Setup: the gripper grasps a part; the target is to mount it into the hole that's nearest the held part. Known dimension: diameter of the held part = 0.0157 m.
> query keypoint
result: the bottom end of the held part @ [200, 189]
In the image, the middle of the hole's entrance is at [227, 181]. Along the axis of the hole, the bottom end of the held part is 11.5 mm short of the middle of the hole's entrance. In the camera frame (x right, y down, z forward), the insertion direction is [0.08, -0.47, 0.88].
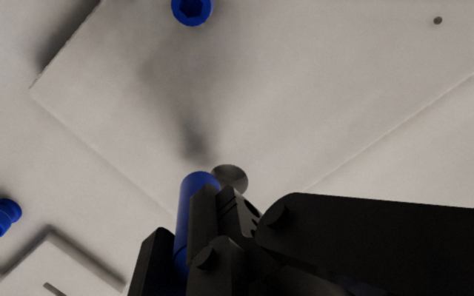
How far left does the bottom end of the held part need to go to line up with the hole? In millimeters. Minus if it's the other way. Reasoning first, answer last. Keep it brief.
Leading end at [200, 189], hole at [227, 181]
Gap along the axis ≈ 11.5 mm
Pushed straight in, it lands at [204, 173]
Its miss has a component of 24.5 px left
Scale that way ≈ 2.41 px/mm
Offset = 24.5 / 2.41 = 10.2 mm
=> -10.2
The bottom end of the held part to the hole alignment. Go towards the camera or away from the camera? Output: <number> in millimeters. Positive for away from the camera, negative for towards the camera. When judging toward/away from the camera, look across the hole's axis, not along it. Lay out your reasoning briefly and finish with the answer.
Leading end at [200, 189], hole at [227, 181]
Gap along the axis ≈ 11.5 mm
Pushed straight in, it lands at [204, 173]
Its miss has a component of 2.7 px towards the camera
Scale that way ≈ 2.02 px/mm
Offset = 2.7 / 2.02 = 1.3 mm
=> 1.3
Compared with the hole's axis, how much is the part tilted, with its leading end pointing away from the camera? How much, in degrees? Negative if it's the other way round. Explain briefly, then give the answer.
Leading end at [200, 189]
10 mm back along its center line: [200, 201]
If it were straight, that would be at [195, 204]
The difference has a component of 3.9 px towards the camera
At about 2.19 px/mm, that's 3.9 / 2.19 = 1.8 mm
Its tail end leans asin(1.8 / 10) = 10° that way, so its leading end points away from the camera
=> 10
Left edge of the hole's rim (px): [208, 177]
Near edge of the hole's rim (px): [232, 164]
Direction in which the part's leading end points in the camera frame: [-0.09, -0.34, 0.94]
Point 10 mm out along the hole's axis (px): [225, 195]
